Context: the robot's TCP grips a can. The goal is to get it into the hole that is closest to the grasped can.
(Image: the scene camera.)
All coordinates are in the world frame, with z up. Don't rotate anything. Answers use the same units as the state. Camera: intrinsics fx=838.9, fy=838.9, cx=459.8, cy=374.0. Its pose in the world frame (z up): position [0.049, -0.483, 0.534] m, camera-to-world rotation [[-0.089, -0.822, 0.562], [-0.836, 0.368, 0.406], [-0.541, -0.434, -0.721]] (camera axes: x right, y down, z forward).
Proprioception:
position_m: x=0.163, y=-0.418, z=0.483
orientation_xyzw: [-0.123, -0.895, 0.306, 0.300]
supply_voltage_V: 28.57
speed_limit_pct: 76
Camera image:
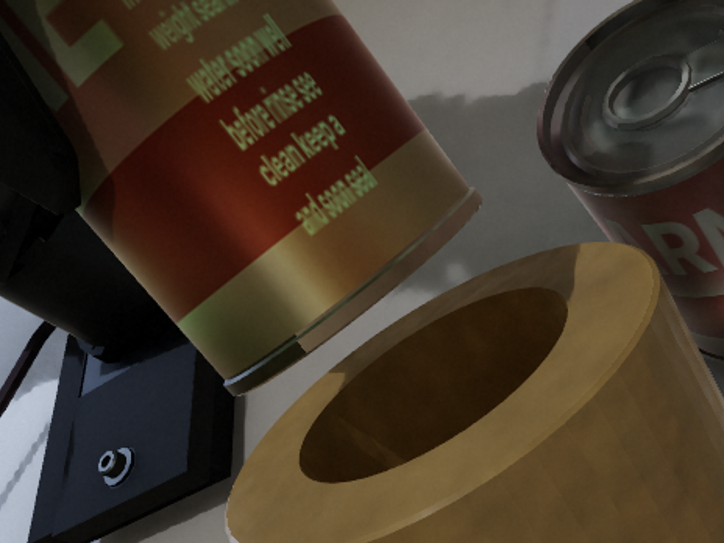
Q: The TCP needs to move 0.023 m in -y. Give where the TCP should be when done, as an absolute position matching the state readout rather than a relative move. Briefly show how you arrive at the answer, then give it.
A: Now at x=0.163, y=-0.418, z=0.483
Move by x=0.000, y=-0.023, z=0.000
x: 0.163 + 0.000 = 0.163
y: -0.418 - 0.023 = -0.441
z: 0.483 + 0.000 = 0.483
Answer: x=0.163, y=-0.441, z=0.483
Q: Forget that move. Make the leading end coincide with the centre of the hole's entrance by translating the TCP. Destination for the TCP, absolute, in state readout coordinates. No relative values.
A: x=0.154, y=-0.420, z=0.466
